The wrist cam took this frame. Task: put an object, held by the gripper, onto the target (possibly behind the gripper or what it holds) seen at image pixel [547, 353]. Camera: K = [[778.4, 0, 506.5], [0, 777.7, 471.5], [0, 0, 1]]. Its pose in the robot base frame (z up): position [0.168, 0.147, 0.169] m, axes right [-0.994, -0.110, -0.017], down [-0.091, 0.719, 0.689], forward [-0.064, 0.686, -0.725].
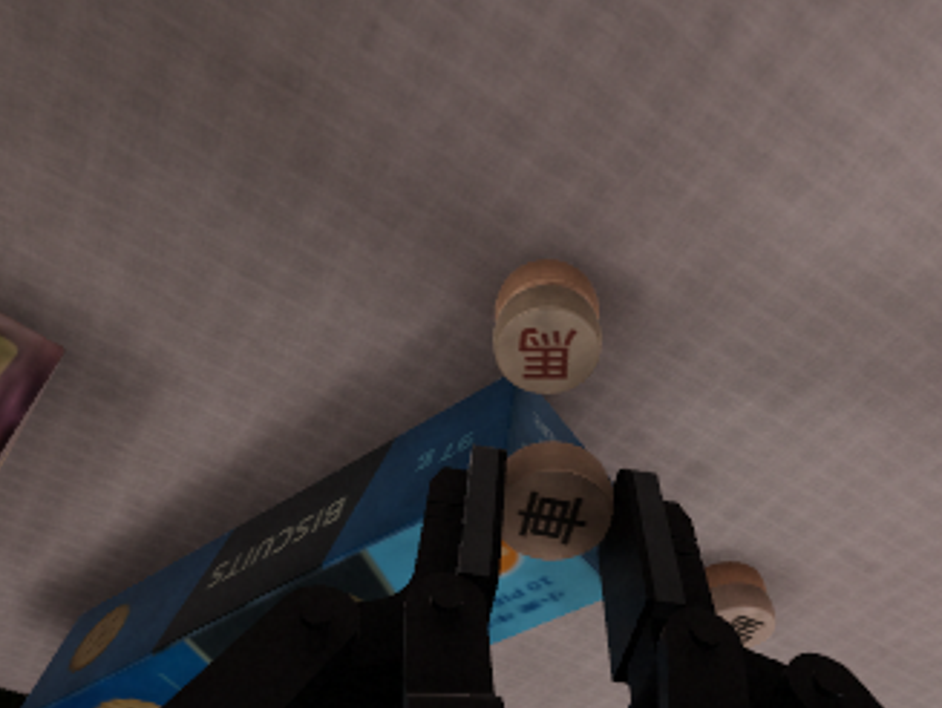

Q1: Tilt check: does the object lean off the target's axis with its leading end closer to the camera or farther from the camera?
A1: Farther
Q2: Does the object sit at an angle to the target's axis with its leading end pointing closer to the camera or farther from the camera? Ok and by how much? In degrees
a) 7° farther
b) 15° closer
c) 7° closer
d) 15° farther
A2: a
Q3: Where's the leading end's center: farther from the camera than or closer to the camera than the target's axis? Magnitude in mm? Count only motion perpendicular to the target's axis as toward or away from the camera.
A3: Farther, 12.9 mm
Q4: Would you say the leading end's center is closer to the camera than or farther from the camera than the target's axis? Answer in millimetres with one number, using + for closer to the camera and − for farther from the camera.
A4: -12.9
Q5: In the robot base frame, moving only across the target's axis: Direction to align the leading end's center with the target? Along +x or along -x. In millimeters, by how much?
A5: +x, 2.0 mm
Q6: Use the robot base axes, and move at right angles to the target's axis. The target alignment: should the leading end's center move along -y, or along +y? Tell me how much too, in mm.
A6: -y, 12.7 mm
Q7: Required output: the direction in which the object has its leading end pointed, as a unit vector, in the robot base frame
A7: [-0.02, 0.12, -0.99]
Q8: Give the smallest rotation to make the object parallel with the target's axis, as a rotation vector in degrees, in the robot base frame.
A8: [-7, -1, 0]
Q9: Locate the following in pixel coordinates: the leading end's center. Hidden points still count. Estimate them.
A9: (551, 486)
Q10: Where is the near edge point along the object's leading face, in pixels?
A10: (549, 438)
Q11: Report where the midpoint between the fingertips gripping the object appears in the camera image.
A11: (555, 515)
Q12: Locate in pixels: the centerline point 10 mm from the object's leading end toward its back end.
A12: (552, 516)
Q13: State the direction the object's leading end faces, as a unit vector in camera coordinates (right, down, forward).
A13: [0.03, -0.60, 0.80]
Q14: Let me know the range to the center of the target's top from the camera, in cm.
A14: 18.0 cm
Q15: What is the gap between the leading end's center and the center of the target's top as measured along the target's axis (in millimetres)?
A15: 30.1 mm
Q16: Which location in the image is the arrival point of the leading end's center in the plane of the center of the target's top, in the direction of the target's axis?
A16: (548, 398)
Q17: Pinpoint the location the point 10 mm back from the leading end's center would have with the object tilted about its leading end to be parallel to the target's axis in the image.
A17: (552, 521)
